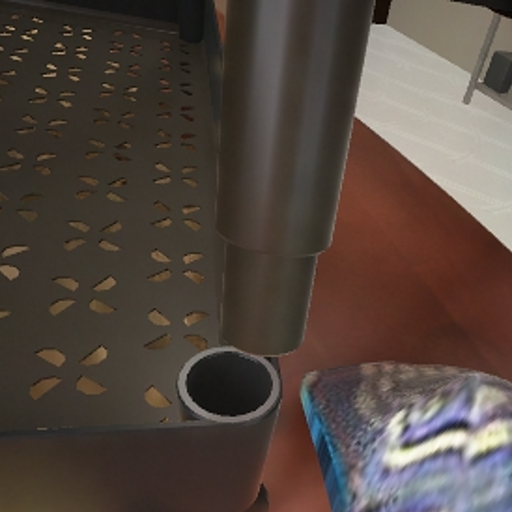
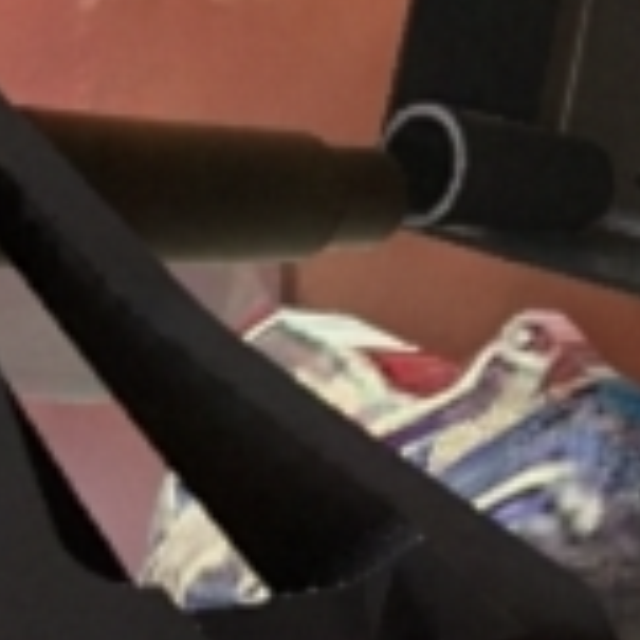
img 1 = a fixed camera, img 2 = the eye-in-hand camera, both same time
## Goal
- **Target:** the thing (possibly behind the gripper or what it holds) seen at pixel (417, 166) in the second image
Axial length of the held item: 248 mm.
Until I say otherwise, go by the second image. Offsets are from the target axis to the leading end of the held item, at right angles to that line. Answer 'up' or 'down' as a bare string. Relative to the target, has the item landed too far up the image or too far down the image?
down
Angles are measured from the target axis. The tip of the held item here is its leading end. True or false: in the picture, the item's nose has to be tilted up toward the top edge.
False
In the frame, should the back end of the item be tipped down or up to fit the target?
up
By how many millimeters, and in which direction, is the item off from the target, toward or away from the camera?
1.3 mm toward the camera
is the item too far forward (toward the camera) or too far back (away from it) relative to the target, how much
too far forward, 1.3 mm
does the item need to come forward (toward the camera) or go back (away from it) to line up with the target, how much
back, 1.3 mm
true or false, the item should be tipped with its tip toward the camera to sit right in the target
true
